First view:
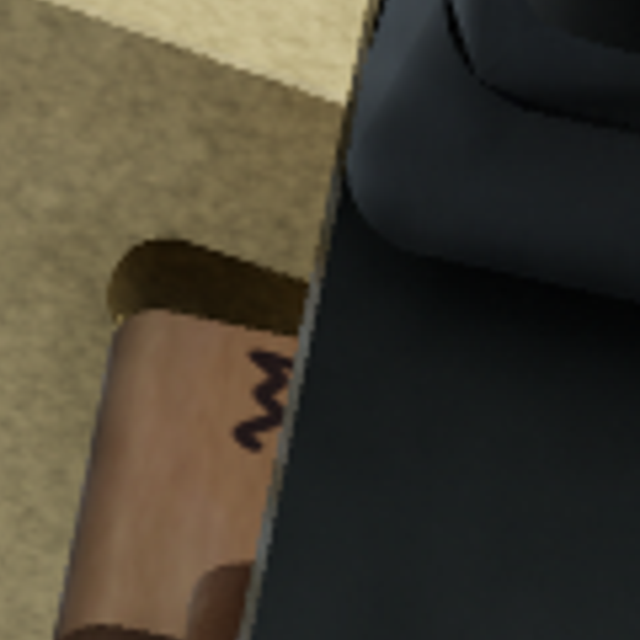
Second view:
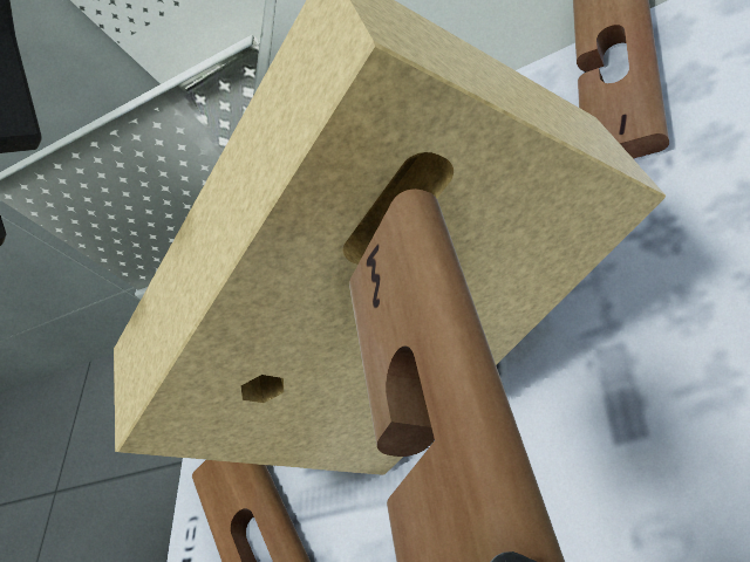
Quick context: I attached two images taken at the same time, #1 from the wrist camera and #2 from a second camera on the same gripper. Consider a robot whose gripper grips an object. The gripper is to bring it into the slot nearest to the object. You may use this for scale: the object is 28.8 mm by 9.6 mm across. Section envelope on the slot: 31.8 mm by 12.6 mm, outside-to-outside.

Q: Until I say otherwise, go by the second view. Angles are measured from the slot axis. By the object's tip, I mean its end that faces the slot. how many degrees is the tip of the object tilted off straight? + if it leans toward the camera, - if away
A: -5°

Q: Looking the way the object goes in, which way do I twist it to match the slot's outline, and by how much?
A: Clockwise, 9°

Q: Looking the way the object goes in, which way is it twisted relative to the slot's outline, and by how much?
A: Counterclockwise, 9°

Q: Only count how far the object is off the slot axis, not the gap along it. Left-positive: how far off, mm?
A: 3.7 mm

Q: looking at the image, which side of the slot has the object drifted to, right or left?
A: left

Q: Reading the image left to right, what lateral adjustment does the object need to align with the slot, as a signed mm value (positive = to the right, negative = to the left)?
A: +3.7 mm

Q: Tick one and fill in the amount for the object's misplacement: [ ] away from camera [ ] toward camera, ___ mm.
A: Toward camera, 2.9 mm

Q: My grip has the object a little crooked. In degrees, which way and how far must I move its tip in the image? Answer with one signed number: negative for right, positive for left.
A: 6°

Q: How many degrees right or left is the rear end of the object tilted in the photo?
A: 6° left.
